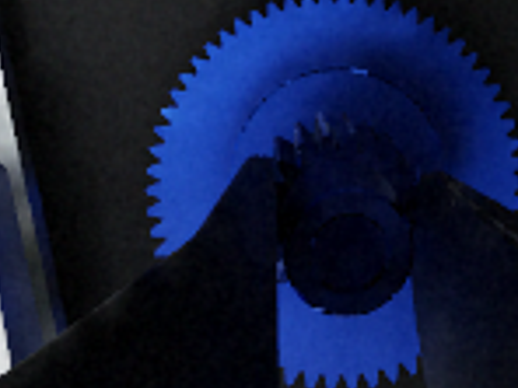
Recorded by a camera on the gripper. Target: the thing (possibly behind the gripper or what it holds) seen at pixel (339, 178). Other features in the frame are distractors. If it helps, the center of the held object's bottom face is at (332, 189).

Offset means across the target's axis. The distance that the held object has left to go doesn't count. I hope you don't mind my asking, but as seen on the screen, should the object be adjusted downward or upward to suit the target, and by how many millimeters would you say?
Upward, 1 mm
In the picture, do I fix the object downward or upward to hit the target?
Fix it upward in the picture.
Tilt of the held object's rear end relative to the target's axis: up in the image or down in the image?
down
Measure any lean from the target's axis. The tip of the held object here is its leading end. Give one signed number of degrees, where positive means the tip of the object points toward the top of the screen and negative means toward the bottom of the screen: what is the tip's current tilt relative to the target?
19
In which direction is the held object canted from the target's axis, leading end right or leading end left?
left
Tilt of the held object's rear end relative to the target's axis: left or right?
right
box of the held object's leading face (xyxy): [253, 112, 408, 266]
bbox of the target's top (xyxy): [228, 67, 449, 298]
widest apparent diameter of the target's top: 231 px
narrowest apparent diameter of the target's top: 219 px
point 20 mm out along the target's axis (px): (342, 181)
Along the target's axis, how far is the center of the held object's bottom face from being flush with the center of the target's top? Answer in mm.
Unclear when looking along the axis: probably 5 to 19 mm. A side view would help.
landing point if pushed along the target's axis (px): (331, 188)
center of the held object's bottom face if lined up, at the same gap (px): (340, 179)
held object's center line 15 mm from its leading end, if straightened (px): (333, 193)
